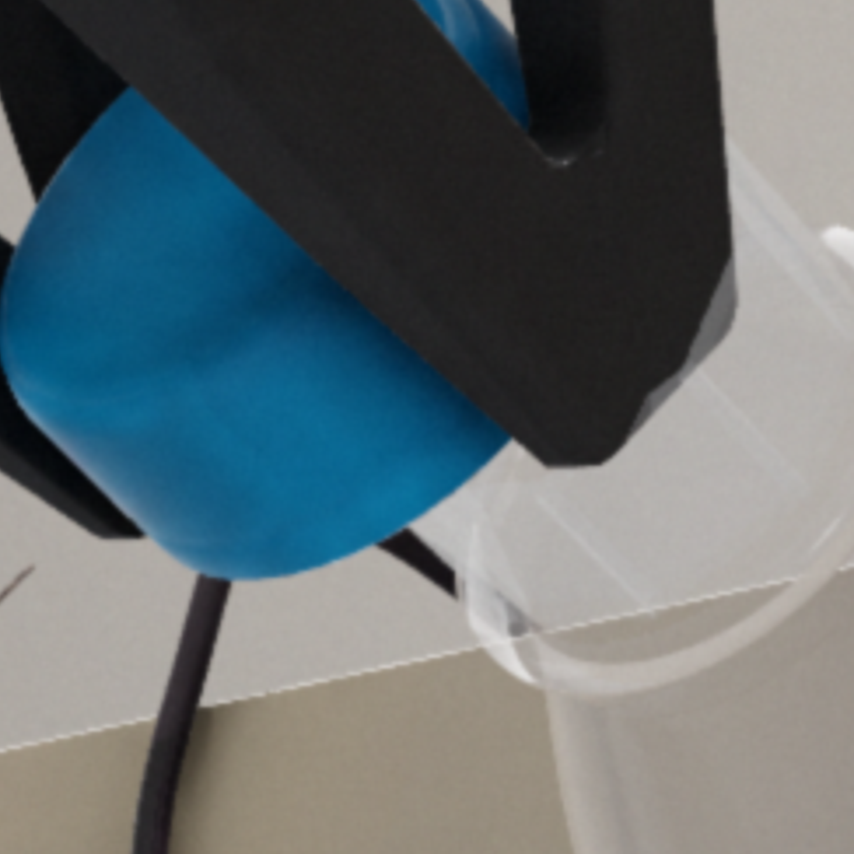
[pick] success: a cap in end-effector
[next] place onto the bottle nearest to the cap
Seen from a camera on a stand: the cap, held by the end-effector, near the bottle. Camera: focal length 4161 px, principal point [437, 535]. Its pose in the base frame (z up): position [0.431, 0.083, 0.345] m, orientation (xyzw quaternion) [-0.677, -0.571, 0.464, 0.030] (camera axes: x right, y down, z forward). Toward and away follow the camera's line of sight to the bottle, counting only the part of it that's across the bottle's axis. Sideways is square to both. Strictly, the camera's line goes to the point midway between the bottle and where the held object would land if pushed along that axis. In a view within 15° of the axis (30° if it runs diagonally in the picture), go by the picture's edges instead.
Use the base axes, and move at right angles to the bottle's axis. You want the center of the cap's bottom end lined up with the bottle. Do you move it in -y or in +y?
+y
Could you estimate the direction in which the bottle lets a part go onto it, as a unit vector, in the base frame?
[0.00, 0.00, -1.00]
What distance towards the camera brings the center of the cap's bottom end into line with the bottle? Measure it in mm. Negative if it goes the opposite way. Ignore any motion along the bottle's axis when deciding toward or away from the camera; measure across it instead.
+6.7
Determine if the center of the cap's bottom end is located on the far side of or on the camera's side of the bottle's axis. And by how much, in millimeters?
Far side, 6.7 mm
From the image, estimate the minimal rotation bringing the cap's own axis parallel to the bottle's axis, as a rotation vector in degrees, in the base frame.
[0, 1, 0]
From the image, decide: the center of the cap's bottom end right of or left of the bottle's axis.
Left
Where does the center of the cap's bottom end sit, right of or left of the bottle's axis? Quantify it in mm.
Left, 7.5 mm
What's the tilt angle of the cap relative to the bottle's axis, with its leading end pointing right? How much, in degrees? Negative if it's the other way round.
-1.2
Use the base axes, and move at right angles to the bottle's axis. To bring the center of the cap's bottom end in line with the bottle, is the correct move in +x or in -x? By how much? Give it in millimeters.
+x, 1.4 mm
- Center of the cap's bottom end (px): [382, 341]
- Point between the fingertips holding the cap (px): [412, 441]
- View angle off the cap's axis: 58.7 degrees
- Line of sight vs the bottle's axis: 56.4 degrees
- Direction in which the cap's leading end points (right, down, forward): [0.58, 0.59, 0.55]
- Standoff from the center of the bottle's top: 2.1 mm
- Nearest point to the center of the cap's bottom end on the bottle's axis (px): [529, 290]
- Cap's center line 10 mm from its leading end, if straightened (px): [268, 228]
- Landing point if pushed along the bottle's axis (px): [405, 364]
